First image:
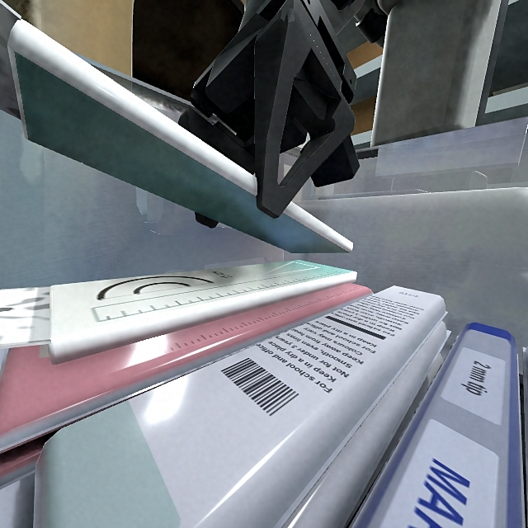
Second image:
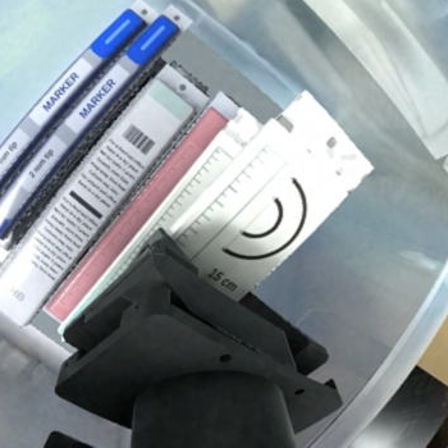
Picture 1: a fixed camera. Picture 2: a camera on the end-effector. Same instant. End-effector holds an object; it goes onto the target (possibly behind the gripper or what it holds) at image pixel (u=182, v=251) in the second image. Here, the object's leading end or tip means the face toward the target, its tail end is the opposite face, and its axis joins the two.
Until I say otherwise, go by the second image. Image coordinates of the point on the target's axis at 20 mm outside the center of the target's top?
(186, 257)
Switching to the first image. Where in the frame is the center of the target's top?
(232, 278)
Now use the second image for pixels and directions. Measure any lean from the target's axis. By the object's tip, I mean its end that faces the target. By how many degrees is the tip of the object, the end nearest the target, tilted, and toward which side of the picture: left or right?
5° to the right
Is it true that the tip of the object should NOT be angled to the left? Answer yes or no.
no
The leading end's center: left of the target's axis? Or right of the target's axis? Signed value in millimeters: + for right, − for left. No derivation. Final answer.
0.7
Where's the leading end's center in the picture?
(193, 273)
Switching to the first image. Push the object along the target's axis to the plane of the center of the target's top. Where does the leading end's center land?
(234, 276)
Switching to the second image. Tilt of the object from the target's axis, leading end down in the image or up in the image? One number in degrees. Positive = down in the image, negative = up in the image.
-19
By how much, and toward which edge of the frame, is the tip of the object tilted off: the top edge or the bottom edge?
19° toward the top edge
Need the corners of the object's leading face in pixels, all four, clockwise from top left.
(271, 116), (343, 188), (137, 373), (63, 332)
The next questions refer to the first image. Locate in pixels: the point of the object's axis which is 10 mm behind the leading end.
(239, 198)
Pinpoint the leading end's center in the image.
(236, 213)
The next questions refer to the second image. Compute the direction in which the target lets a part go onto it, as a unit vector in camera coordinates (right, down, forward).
[-0.17, 0.10, 0.98]
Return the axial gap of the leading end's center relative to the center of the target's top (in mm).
40.8
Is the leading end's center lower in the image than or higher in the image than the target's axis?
Lower
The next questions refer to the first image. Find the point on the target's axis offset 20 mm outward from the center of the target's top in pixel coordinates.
(234, 247)
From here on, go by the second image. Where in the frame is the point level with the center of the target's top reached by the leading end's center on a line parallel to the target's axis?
(183, 258)
